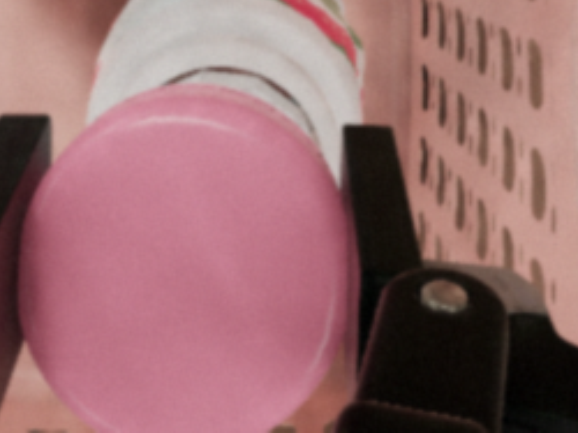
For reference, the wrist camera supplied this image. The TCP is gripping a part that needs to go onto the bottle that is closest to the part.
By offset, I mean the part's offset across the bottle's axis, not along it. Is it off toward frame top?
Yes

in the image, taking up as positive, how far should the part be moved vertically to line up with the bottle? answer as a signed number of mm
-2.5 mm

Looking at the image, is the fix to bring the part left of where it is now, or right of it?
The fix is to bring it right.

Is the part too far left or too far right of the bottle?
left

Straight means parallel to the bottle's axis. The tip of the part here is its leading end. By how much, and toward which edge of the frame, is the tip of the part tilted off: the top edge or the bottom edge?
4° toward the bottom edge

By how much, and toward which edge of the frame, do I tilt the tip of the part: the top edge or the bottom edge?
4° toward the top edge
